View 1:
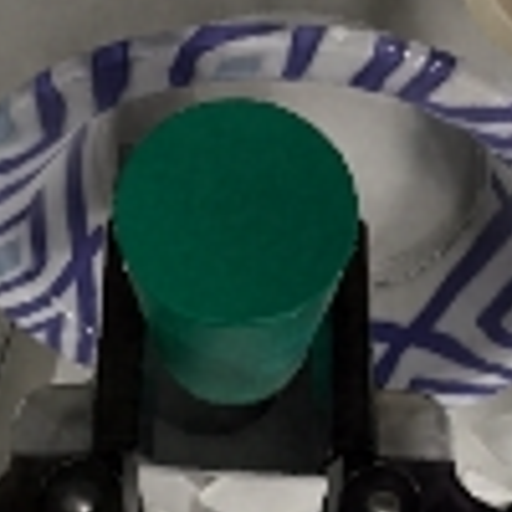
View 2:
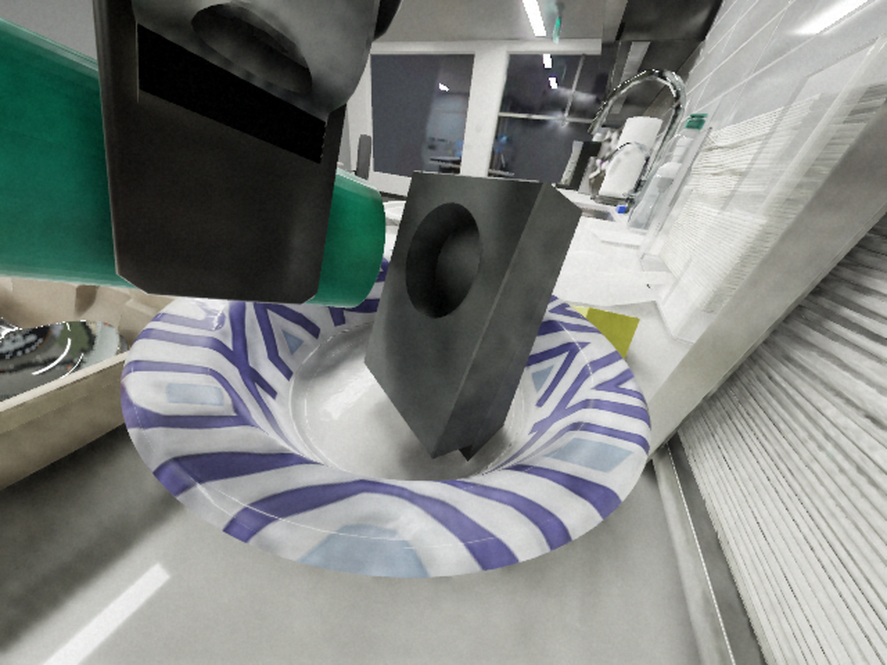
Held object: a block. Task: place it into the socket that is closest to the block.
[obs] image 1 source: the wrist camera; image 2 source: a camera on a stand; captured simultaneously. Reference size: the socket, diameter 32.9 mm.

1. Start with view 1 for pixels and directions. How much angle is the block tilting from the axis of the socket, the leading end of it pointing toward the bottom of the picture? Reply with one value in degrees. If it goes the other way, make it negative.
0

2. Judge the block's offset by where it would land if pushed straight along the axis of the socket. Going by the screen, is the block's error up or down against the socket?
The error is up on the screen.

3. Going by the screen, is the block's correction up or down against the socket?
The correction is down on the screen.

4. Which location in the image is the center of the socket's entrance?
(210, 363)

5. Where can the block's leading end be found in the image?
(231, 329)

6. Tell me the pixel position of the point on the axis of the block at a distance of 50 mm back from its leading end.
(238, 235)

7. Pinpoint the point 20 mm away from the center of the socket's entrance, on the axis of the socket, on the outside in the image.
(211, 341)

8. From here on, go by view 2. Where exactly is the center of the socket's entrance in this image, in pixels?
(436, 262)

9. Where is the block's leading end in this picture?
(355, 247)

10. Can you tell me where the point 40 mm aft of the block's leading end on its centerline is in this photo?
(88, 179)

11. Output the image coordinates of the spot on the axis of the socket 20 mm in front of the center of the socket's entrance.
(373, 245)

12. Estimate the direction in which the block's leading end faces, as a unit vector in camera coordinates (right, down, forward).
[0.74, 0.03, 0.68]

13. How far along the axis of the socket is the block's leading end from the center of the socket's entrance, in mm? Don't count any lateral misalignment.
22.4 mm

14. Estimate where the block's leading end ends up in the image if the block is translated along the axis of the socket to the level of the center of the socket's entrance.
(427, 265)

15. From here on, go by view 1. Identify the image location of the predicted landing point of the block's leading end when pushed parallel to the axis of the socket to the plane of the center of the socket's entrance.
(228, 355)

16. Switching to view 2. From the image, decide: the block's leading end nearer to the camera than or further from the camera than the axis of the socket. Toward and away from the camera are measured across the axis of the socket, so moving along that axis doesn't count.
Further

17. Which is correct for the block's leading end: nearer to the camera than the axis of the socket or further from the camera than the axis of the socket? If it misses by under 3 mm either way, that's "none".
Further
